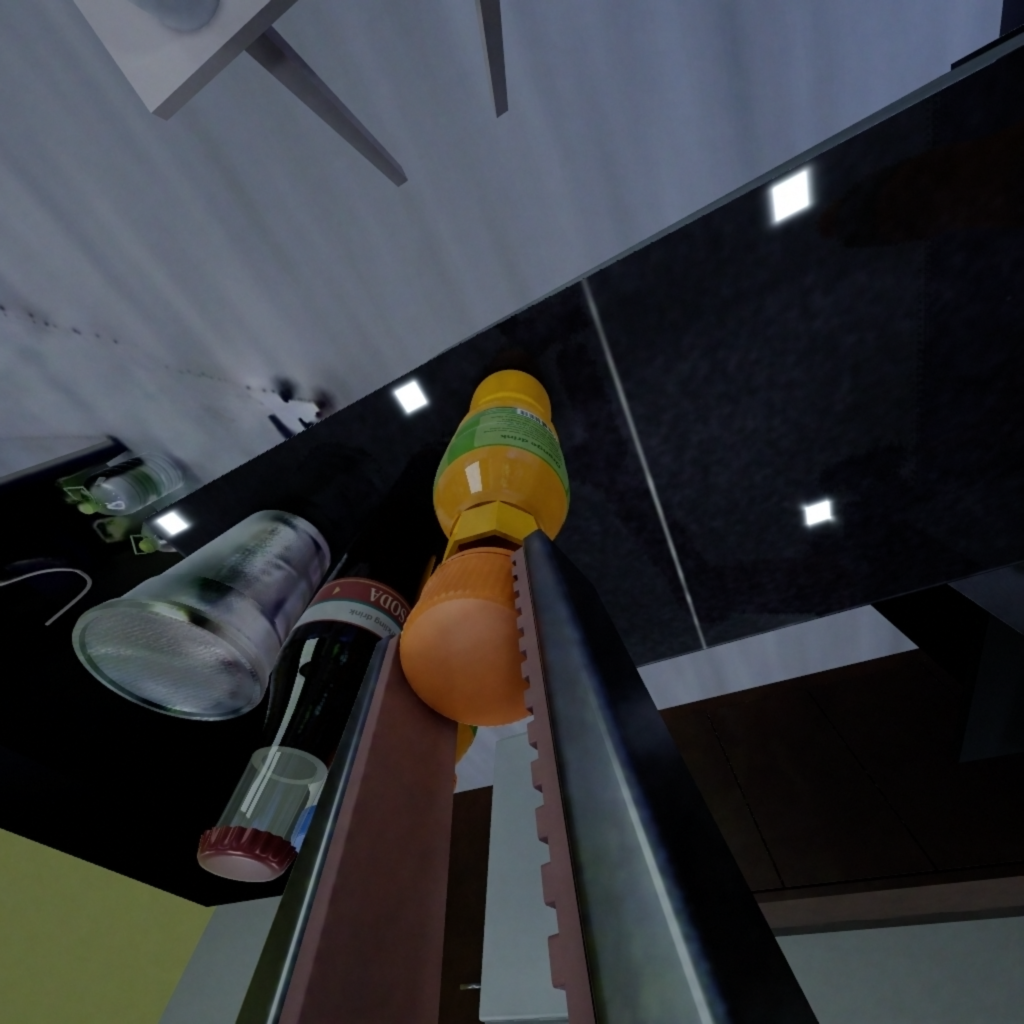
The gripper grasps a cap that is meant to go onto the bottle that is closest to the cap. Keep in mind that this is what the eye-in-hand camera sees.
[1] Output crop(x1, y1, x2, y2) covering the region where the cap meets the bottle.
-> crop(320, 460, 620, 760)
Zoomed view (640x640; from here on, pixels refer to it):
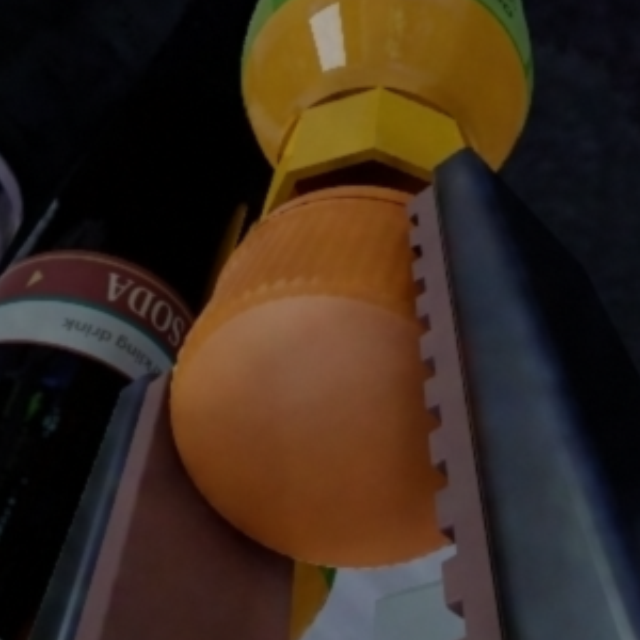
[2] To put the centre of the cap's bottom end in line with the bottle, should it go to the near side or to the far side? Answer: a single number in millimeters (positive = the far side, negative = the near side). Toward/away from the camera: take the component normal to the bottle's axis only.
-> -1.7
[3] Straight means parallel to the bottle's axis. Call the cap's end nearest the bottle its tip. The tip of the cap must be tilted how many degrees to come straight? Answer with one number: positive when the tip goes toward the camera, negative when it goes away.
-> +12.7°
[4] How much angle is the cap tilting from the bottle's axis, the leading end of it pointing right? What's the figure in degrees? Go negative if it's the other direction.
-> 7.1
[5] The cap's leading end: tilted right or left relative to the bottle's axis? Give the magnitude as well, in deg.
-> Right, 7.1°
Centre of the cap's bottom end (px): [368, 326]
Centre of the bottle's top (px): [369, 243]
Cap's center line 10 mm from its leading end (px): [349, 384]
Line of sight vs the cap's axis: 33.6°
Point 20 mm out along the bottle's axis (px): [355, 380]
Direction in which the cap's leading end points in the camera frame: [0.12, -0.29, 0.95]
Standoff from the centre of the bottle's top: 11.3 mm
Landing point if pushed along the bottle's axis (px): [375, 255]
